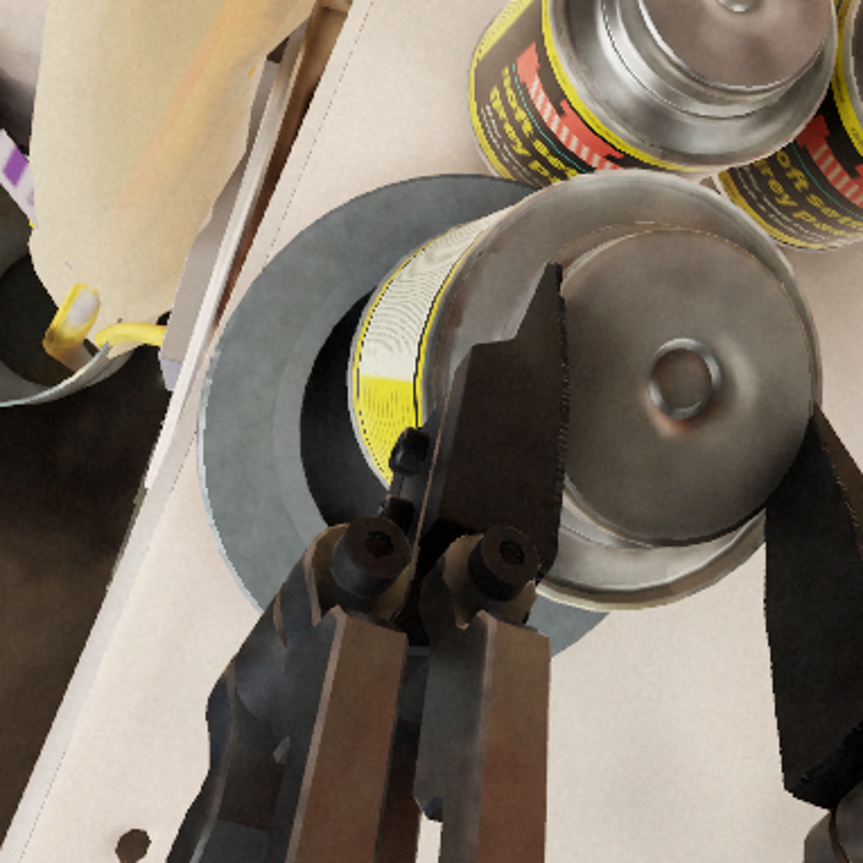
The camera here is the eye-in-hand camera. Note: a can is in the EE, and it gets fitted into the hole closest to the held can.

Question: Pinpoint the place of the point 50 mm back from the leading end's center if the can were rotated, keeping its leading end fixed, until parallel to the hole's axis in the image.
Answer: [573, 365]
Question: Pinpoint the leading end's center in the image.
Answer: [504, 371]
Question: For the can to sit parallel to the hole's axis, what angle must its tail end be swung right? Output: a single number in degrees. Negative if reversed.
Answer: -1
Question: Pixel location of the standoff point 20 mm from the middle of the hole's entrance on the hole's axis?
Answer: [487, 418]
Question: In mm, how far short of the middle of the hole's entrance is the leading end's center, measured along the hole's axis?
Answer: Can't tell exactly when looking along the axis: about 0 to 9 mm. A side view would settle it.
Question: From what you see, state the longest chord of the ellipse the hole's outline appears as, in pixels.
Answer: 336 px
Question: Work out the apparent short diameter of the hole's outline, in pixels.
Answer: 310 px
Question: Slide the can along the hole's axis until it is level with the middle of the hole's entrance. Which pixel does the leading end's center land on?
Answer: [500, 371]
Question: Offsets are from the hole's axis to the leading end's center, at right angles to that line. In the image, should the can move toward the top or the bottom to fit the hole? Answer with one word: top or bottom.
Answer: bottom
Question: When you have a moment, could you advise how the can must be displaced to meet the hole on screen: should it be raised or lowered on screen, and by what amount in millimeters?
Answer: Lowered, 10 mm
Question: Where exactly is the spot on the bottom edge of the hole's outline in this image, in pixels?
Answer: [457, 589]
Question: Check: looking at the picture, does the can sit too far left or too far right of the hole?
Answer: Too far right
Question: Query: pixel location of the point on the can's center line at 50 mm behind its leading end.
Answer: [576, 376]
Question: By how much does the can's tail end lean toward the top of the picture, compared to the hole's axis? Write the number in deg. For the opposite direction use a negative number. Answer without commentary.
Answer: -2
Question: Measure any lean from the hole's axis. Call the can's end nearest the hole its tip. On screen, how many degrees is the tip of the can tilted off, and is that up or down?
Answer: 2°, up
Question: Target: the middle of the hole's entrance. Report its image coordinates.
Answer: [465, 416]
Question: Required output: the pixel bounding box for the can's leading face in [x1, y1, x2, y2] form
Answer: [347, 218, 644, 533]
